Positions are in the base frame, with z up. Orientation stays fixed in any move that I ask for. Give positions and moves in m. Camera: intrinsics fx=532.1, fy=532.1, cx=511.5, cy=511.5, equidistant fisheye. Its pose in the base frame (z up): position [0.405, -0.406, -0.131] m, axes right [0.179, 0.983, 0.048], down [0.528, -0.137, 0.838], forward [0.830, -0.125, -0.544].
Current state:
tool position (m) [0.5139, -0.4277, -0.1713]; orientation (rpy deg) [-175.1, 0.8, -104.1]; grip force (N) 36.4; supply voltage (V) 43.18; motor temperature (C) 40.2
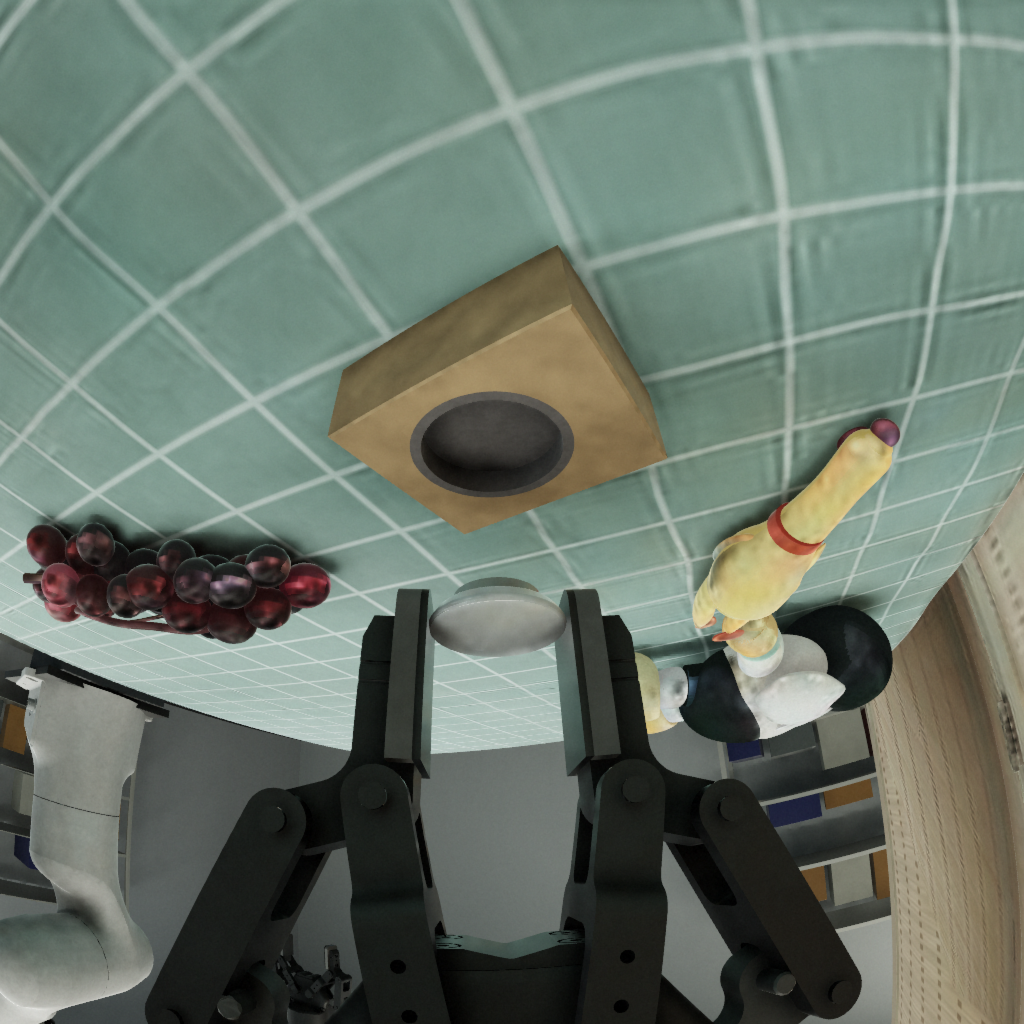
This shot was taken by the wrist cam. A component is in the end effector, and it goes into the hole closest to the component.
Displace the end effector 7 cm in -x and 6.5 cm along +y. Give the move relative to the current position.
[-0.0700, 0.0650, 0.0000]
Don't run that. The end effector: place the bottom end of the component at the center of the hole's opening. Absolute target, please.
[0.4994, -0.4247, -0.2012]
